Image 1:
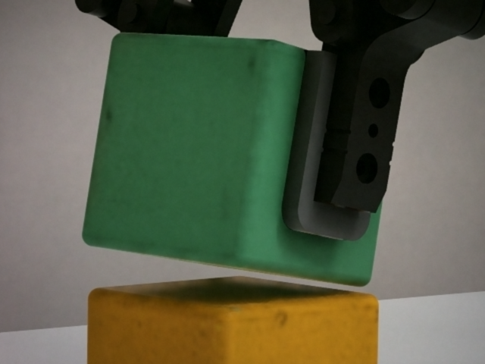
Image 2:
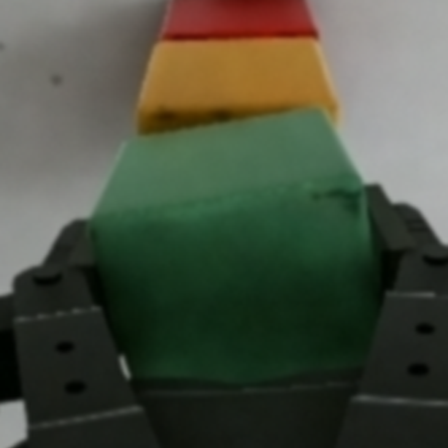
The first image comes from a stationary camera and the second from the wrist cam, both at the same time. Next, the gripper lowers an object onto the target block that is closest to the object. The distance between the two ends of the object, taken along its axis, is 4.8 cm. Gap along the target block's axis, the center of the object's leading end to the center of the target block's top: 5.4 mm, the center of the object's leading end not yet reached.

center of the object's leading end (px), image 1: [225, 266]
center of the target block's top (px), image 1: [233, 290]
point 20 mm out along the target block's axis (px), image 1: [234, 200]
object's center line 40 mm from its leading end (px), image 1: [252, 88]
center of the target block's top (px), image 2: [240, 196]
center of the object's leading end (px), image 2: [241, 216]
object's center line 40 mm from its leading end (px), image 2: [245, 302]
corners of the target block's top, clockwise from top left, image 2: [135, 111], [339, 104], [333, 268], [153, 274]
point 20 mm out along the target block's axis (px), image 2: [242, 245]
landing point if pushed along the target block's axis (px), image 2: [240, 203]
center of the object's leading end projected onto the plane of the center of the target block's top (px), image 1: [225, 291]
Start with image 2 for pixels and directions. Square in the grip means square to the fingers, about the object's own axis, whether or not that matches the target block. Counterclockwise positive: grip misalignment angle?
+7°
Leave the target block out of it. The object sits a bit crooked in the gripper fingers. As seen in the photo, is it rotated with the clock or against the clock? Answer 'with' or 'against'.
against
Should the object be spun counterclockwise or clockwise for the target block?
Clockwise
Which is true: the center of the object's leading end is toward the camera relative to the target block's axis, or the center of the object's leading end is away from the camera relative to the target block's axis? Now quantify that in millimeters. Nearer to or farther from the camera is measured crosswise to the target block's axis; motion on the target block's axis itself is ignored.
away, 2 mm
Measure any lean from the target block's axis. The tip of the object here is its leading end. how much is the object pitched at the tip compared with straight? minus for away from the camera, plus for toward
-10°
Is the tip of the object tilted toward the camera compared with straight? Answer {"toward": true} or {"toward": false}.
{"toward": false}
